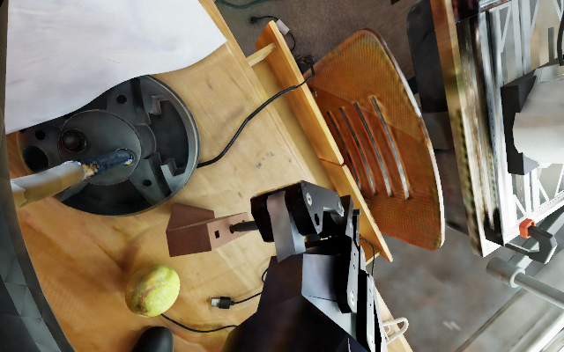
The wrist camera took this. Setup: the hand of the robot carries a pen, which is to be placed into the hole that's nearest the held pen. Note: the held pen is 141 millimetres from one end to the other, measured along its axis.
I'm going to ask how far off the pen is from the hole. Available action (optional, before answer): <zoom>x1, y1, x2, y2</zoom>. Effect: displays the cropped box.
<zoom>190, 170, 290, 270</zoom>
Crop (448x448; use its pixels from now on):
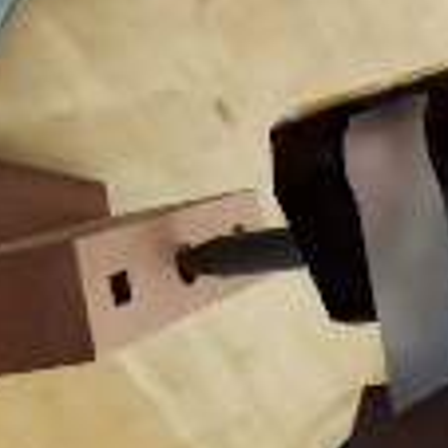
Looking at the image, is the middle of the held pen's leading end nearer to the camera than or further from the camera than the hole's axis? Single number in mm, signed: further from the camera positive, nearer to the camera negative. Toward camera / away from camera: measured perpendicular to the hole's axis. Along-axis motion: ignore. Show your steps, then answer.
Leading end at (182, 261), hole at (186, 263)
Gap along the axis ≈ 1.1 mm
Pushed straight in, it lands at (179, 262)
Its miss has a component of 7.6 px nearer to the camera
Scale that way ≈ 2.18 px/mm
Offset = 7.6 / 2.18 = 3.5 mm
=> -3.5
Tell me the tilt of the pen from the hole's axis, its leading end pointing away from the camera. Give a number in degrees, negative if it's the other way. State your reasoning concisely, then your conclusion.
If it were straight, the pen would be seen about 59° from end-on
It's seen about 45° from end-on
Its rear end leans 59 - 45 = 14° nearer to the camera, so its leading end points further from the camera
=> 14
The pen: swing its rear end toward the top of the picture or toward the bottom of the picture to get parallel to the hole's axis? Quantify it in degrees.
up, 2 degrees
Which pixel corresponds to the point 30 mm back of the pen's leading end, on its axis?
(277, 249)
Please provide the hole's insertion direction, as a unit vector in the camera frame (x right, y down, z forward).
[-0.93, 0.22, 0.29]
